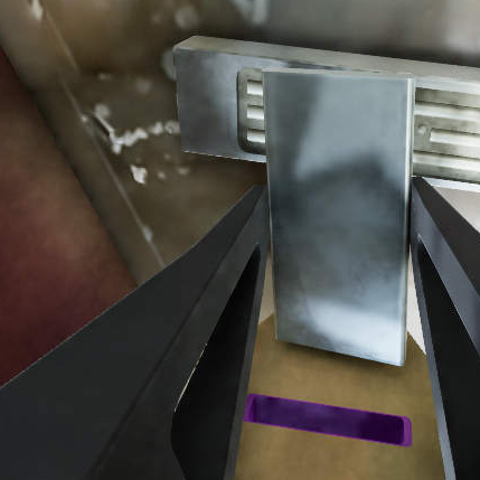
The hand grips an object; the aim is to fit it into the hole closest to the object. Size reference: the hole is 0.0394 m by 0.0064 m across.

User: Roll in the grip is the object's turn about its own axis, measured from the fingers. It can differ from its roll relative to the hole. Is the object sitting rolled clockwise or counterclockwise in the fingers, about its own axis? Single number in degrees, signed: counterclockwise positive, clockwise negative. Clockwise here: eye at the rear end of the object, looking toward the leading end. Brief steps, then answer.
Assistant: Across its leading end, its midline runs from (277, 332) to (405, 359)
Square in the fingers, that would run from (272, 345) to (405, 344)
So it's rolled about 15° clockwise
So: -15
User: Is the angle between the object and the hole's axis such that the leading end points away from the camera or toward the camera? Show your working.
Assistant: If it were straight, the object would be seen about 40° from end-on
It's seen about 45° from end-on
Its rear end leans 45 - 40 = 5° away from the camera, so its leading end points toward the camera
So: toward
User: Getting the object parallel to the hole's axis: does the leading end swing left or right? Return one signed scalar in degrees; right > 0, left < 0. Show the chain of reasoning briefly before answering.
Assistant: Leading end at (339, 345)
50 mm back along its center line: (337, 185)
If it were straight, that would be at (349, 194)
The difference has a component of 12.4 px left
At about 3.93 px/mm, that's 12.4 / 3.93 = 3.2 mm
Its rear end leans asin(3.2 / 50) = 4° that way, so its leading end points right
So: -4
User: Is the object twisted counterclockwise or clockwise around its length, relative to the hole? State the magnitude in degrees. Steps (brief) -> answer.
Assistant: Across its leading end, its midline runs from (277, 332) to (405, 359)
Matched to the hole, that would run from (274, 339) to (405, 350)
So it's rolled about 8° clockwise
So: clockwise, 8°
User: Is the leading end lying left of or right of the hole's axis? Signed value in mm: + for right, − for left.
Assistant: +2.2
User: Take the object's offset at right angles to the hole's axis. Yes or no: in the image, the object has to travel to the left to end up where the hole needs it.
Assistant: Yes
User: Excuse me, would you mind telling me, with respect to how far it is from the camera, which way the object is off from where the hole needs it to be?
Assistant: Too far from the camera
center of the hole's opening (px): (326, 418)
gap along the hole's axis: 5.0 mm
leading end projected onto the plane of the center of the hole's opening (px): (338, 358)
